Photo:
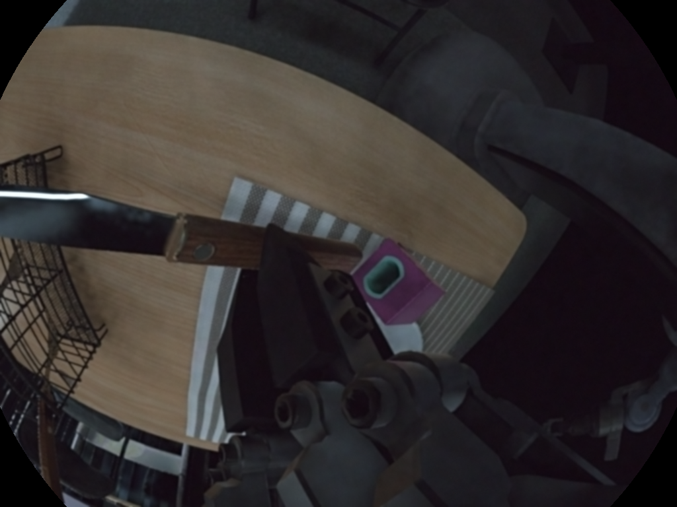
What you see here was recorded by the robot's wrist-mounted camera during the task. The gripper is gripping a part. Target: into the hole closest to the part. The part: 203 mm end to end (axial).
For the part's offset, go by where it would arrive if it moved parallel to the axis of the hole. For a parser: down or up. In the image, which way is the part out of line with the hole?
up
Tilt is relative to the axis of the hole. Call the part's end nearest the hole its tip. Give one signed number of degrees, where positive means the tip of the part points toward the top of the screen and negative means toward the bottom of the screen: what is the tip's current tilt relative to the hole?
8
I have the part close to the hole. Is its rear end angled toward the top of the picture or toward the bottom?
Bottom
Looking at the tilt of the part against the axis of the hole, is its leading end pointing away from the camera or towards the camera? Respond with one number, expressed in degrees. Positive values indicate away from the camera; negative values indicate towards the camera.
4
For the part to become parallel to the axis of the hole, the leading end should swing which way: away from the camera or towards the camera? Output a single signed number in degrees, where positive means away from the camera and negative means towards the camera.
-4
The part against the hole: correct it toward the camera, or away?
toward the camera
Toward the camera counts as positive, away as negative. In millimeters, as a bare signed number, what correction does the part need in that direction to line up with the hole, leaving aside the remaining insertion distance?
18.8
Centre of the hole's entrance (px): (383, 277)
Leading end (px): (350, 259)
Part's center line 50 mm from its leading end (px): (289, 251)
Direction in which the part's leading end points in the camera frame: [0.52, 0.08, 0.85]
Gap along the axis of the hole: 8.9 mm
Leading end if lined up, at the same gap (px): (376, 274)
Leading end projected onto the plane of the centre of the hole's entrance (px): (357, 262)
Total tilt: 9°
